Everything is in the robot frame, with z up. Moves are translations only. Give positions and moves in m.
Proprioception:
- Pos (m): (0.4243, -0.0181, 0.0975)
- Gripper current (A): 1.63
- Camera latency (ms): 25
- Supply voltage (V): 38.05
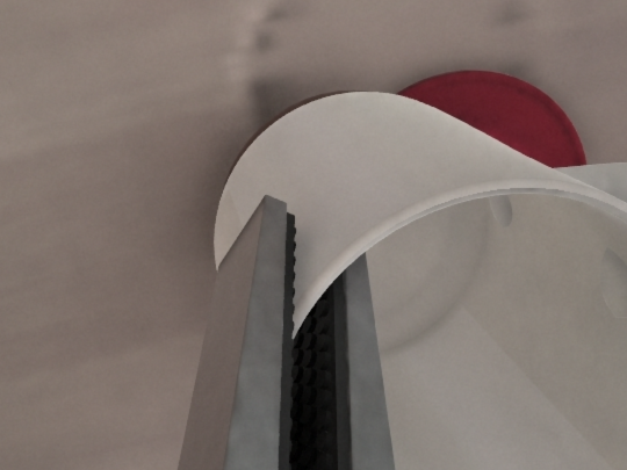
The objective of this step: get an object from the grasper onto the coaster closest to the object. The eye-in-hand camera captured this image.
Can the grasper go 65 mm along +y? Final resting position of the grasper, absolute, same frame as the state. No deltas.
(0.4243, 0.0469, 0.0975)
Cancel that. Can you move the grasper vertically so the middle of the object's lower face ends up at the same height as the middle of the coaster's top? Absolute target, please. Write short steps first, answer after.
Now at (0.4243, -0.0181, 0.0975)
Move by (0.0000, 0.0000, -0.0123)
x: 0.4243 + 0.0000 = 0.4243
y: -0.0181 + 0.0000 = -0.0181
z: 0.0975 - 0.0123 = 0.0852
=> (0.4243, -0.0181, 0.0852)
